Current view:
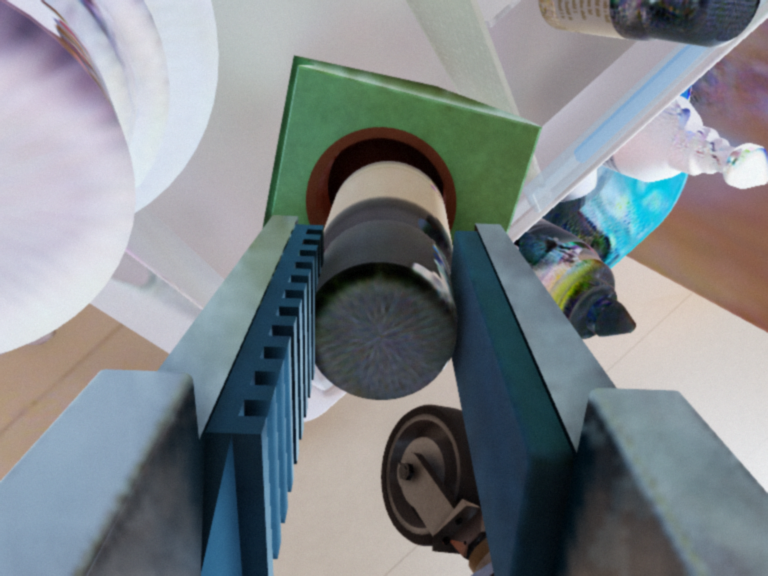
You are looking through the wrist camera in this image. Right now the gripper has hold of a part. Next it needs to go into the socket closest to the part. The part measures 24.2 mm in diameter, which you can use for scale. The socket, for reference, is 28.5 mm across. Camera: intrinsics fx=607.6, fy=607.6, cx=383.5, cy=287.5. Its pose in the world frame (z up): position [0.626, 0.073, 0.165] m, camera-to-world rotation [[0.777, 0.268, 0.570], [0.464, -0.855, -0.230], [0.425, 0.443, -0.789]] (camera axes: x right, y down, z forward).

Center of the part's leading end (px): (388, 216)
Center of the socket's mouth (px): (380, 204)
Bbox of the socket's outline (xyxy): [316, 138, 446, 266]
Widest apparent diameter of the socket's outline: 131 px
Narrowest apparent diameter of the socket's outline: 128 px
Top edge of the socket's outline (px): (380, 137)
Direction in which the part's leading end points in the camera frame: [0.03, -0.38, 0.93]
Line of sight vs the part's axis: 15 degrees

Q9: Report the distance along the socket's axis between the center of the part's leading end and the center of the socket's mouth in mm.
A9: Can't tell exactly from nearly end-on: about 0 to 5 mm. A look from the side would help.
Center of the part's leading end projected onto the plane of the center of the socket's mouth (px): (389, 213)
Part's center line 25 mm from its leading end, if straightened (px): (381, 248)

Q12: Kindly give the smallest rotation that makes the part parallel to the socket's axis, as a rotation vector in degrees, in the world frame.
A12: [-1, -3, -1]

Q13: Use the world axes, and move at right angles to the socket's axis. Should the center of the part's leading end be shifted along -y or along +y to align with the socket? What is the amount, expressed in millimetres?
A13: 1 mm +y

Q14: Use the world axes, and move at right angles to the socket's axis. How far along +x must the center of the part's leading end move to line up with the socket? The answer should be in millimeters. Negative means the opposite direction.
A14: -2

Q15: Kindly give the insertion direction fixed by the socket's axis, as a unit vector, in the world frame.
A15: [0.49, 0.10, -0.87]

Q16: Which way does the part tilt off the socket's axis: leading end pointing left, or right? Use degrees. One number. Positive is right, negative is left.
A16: -2

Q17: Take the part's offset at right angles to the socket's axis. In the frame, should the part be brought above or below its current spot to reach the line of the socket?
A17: Above

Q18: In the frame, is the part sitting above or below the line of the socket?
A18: Below

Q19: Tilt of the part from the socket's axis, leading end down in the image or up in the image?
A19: Up
